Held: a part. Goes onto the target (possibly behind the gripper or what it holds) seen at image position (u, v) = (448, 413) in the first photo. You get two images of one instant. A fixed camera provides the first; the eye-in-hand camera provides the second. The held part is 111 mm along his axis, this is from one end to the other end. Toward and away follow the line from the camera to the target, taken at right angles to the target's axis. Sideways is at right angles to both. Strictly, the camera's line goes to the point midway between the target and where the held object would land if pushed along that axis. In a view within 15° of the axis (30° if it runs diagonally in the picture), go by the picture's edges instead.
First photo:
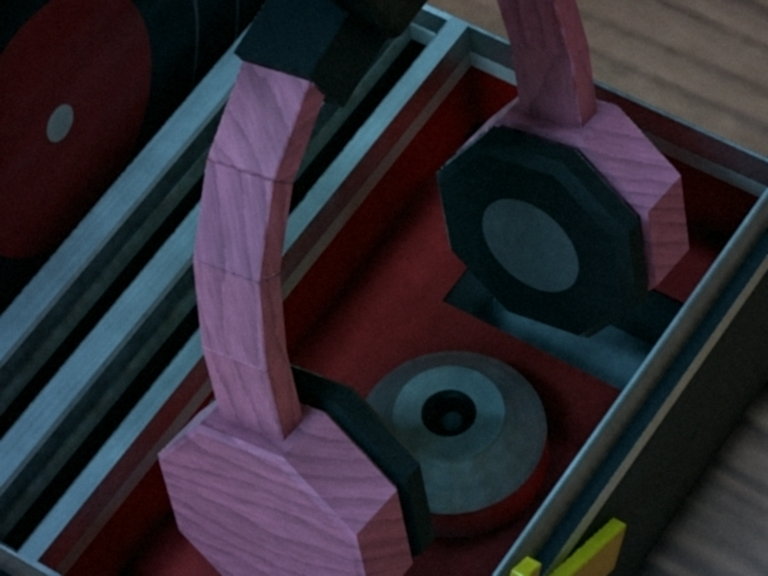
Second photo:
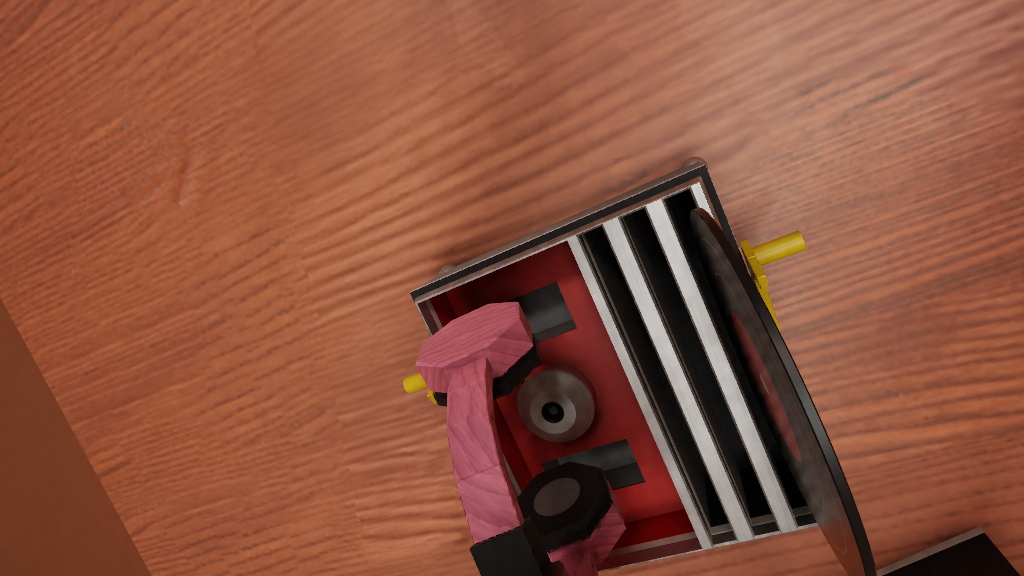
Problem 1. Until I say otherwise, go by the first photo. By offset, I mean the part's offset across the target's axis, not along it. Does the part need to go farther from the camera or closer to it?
Farther from the camera, by 12.4 mm.
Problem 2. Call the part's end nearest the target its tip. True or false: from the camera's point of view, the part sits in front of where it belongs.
True
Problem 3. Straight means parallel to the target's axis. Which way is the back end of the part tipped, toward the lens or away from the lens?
Away from the lens
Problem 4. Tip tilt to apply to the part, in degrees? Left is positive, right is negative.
+3.0°
